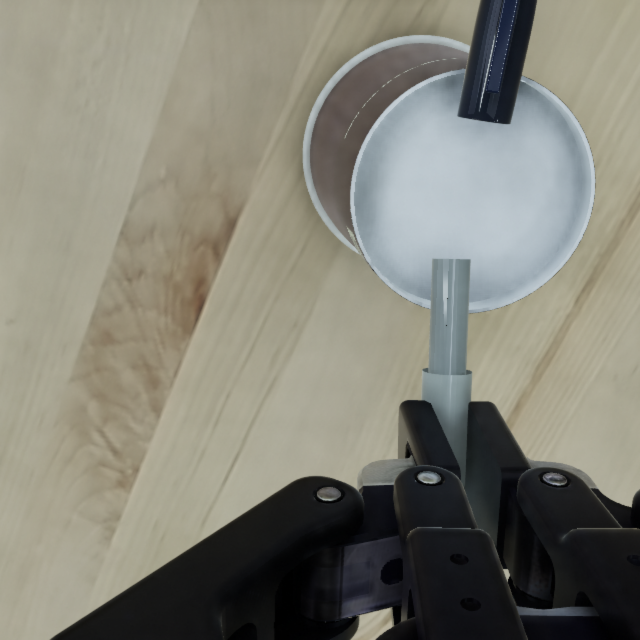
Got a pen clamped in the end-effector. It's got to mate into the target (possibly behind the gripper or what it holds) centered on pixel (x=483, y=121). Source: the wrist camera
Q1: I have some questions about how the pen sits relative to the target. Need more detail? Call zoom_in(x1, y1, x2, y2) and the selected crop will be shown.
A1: zoom_in(270, 30, 640, 400)
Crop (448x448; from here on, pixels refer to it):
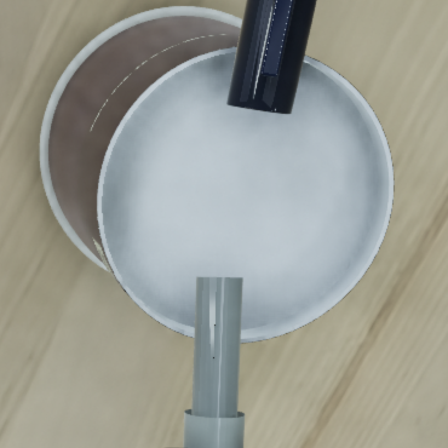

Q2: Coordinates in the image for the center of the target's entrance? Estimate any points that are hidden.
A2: [258, 110]

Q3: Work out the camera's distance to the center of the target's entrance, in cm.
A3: 17.3 cm

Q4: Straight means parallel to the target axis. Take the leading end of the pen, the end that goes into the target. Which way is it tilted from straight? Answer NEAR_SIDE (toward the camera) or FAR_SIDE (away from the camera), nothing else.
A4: FAR_SIDE

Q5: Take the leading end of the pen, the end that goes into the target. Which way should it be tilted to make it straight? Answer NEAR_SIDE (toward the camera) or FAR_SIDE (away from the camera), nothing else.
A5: NEAR_SIDE

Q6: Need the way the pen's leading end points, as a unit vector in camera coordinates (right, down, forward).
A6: [0.02, -1.00, -0.09]

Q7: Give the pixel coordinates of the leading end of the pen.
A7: [219, 277]

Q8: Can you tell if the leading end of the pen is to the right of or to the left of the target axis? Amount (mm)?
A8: 0.7 mm left

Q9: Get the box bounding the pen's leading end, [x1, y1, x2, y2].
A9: [196, 276, 243, 277]

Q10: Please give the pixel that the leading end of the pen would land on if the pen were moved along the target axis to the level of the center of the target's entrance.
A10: [254, 110]

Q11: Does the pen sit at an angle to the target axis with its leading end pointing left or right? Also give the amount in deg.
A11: 10 degrees left

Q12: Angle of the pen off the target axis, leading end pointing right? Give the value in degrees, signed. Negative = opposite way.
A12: -10

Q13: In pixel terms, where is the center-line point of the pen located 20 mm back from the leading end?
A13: [215, 379]

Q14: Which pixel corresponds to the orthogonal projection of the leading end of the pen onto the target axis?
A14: [224, 270]
